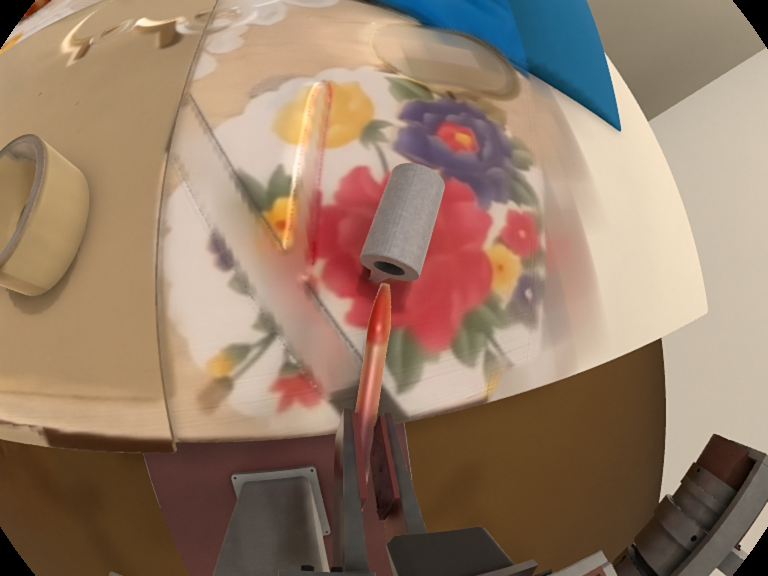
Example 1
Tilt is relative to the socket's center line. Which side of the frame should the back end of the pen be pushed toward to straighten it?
Left
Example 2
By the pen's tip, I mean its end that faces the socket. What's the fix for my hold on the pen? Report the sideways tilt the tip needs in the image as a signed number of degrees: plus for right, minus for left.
9°
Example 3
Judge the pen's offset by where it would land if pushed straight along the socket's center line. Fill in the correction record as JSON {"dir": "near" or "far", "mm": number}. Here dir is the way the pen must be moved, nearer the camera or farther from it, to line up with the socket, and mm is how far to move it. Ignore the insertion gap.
{"dir": "near", "mm": 4.5}
